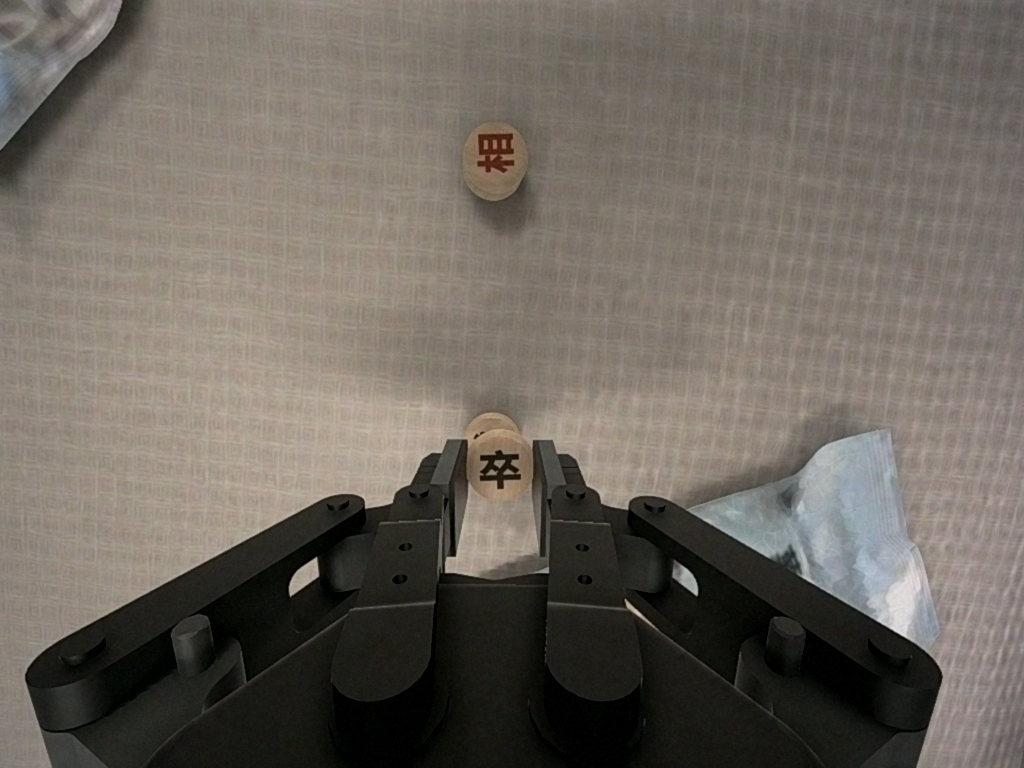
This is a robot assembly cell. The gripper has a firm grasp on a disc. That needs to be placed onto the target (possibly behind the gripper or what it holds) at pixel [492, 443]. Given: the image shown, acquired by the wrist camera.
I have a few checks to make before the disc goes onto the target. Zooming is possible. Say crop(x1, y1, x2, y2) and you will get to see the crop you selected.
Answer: crop(430, 380, 550, 500)
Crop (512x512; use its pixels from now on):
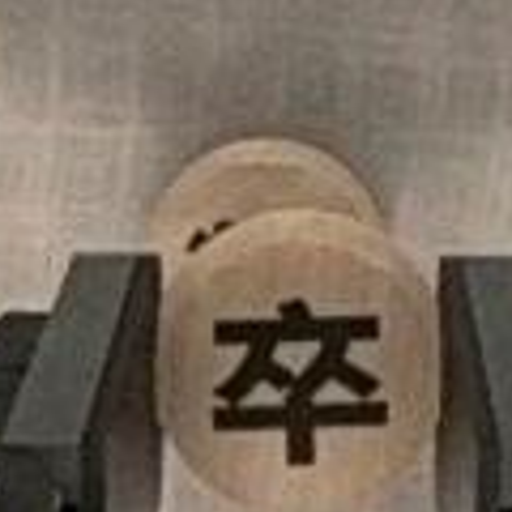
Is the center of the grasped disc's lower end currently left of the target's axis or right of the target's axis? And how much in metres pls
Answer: Right, 0.0034 m
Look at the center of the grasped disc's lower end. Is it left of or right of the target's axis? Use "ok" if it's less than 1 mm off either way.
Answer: Right
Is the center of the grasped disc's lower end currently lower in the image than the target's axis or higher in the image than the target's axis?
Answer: Higher
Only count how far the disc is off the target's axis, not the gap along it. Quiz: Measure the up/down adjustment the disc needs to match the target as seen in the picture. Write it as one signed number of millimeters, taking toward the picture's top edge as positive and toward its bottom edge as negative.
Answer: -2.4 mm
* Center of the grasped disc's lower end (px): (300, 340)
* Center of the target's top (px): (265, 272)
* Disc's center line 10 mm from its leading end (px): (298, 379)
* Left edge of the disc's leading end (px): (162, 340)
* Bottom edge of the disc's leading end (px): (301, 471)
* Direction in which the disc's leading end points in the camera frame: [-0.01, -0.15, 0.99]
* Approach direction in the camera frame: [-0.03, -0.13, 0.99]
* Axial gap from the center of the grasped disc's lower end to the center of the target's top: 0.0305 m
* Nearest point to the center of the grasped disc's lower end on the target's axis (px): (261, 367)
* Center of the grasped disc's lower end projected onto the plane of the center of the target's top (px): (298, 248)
